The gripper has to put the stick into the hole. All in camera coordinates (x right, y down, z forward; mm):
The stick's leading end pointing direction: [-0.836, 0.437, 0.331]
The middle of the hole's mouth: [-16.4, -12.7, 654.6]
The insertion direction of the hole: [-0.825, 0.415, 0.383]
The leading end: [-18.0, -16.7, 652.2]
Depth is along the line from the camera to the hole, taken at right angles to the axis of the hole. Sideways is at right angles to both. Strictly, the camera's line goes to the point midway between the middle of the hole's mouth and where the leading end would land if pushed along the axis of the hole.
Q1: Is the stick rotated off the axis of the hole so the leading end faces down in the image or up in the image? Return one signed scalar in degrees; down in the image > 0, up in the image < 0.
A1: 1
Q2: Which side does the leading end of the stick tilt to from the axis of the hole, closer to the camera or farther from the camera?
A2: Closer
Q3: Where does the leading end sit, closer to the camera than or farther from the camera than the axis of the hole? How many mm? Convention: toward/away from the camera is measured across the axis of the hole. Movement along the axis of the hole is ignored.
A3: Closer, 1.9 mm
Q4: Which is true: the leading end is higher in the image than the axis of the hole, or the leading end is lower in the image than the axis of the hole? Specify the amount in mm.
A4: Higher, 4.4 mm
